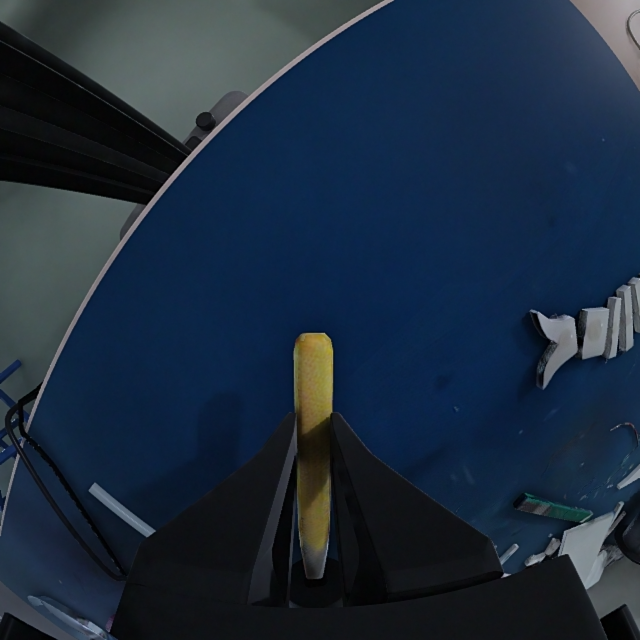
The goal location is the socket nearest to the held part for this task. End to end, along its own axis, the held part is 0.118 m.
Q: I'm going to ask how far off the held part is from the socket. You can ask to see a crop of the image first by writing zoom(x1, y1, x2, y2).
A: zoom(270, 530, 370, 630)
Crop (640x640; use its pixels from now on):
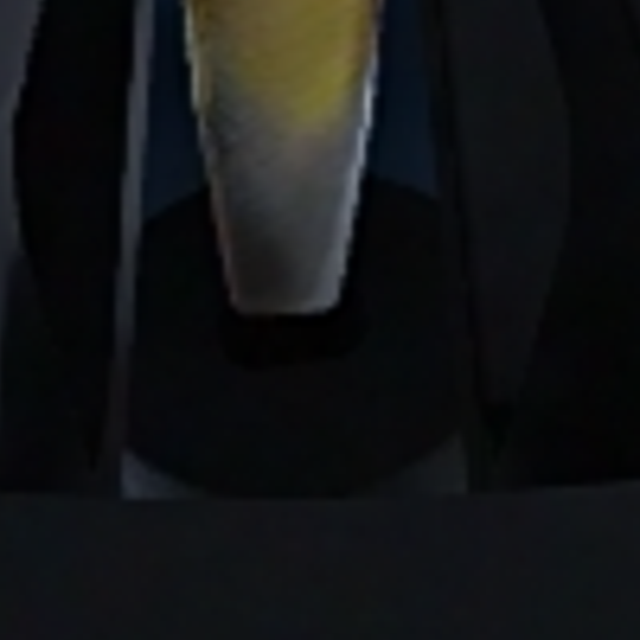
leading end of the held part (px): (285, 294)
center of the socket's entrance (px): (291, 325)
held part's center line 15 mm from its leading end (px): (283, 174)
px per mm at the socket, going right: 13.1
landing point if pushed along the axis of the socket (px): (295, 330)

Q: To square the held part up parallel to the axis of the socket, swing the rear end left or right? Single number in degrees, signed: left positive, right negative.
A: 8.3

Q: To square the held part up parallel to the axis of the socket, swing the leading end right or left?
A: right

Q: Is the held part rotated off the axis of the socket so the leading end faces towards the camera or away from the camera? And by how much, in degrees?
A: 4.9 degrees towards

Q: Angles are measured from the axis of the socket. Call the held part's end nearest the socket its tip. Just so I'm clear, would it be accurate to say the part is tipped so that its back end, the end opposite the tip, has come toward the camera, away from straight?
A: No
